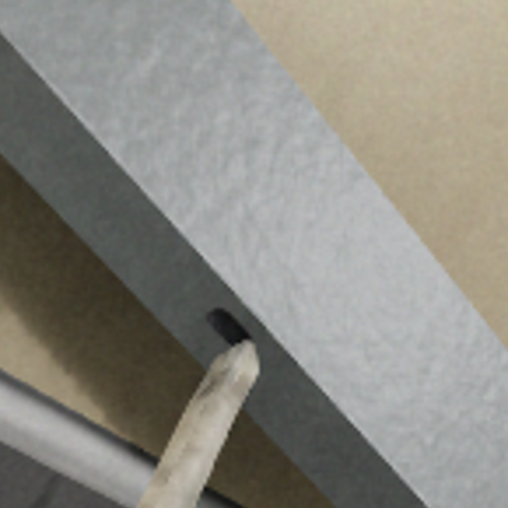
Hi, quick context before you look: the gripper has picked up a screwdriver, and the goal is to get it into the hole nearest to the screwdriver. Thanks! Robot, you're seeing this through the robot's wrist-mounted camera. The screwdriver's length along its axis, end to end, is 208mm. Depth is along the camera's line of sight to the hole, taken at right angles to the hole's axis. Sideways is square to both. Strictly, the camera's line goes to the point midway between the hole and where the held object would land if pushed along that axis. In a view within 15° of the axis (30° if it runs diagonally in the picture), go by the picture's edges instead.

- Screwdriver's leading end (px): (248, 343)
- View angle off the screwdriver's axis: 40°
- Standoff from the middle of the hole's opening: 5 mm
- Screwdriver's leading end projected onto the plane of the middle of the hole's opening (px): (268, 319)
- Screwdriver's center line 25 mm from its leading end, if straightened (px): (130, 482)
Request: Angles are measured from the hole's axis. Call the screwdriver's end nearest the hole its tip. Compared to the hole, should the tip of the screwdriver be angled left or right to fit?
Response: Right.
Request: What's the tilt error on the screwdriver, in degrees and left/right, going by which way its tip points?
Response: 9° left
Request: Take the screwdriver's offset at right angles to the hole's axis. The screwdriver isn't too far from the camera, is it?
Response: No, it isn't.
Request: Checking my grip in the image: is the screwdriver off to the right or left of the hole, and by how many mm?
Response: Right, 3 mm
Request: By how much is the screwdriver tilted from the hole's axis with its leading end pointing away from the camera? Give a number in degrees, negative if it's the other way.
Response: 22
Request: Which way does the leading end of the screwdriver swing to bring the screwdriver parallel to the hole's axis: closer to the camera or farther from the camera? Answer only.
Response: Closer
